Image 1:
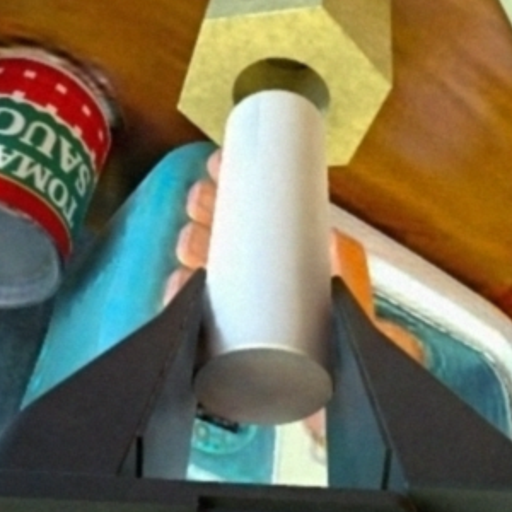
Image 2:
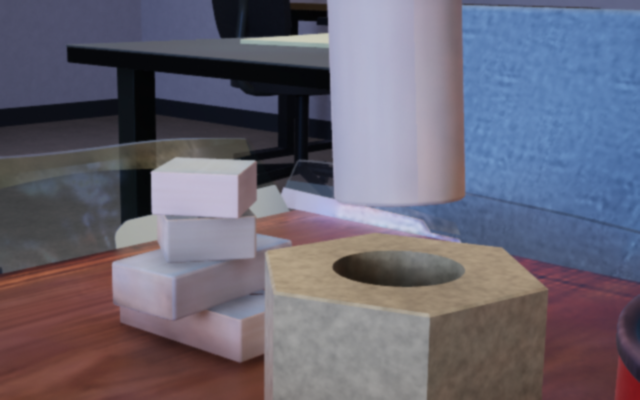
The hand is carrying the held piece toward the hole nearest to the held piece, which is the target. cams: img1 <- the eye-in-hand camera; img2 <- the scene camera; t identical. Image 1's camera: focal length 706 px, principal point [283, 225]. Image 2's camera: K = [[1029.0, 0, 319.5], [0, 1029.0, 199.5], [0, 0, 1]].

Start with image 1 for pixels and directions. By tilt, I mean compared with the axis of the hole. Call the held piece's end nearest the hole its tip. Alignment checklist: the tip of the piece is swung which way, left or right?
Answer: left
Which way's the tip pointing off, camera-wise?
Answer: Away from the camera.
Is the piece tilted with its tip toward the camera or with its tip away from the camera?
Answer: It's tilted 4° with its tip away from the camera.
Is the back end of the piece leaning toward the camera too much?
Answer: Yes
